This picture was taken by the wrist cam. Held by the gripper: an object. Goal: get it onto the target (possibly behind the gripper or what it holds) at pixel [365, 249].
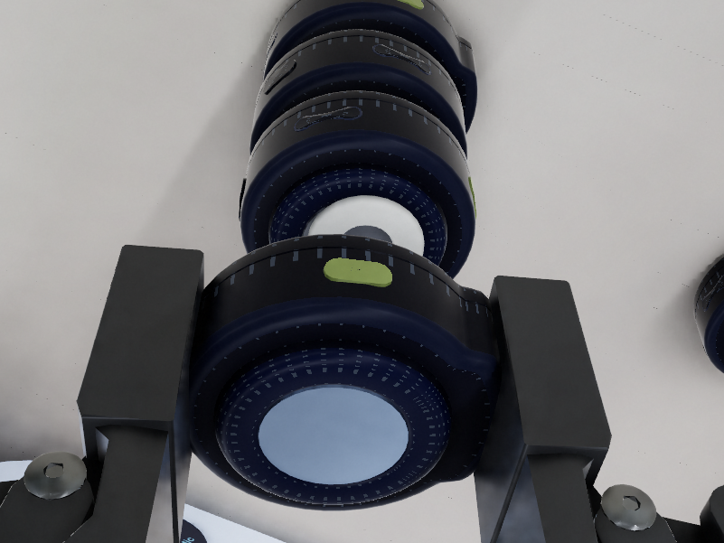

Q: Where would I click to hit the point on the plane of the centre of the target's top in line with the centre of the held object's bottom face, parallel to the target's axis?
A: (347, 208)
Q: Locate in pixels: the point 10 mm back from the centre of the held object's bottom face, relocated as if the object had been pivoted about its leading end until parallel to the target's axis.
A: (341, 421)
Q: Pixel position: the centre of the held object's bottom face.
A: (343, 346)
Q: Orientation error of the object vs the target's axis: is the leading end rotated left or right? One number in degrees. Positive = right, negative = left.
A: -1
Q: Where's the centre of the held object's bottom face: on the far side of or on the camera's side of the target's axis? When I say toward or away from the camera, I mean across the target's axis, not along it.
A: camera's side
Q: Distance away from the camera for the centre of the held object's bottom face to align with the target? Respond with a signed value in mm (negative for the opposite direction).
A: 6.1
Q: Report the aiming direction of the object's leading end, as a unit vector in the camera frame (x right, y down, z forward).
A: [-0.04, -0.70, 0.71]
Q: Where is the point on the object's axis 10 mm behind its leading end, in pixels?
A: (343, 421)
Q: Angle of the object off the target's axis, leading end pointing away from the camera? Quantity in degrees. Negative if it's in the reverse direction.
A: 0
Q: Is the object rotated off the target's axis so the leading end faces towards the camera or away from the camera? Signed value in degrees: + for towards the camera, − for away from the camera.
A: 0
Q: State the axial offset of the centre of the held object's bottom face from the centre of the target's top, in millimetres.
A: 22.8 mm
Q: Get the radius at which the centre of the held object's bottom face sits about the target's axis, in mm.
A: 6.5 mm
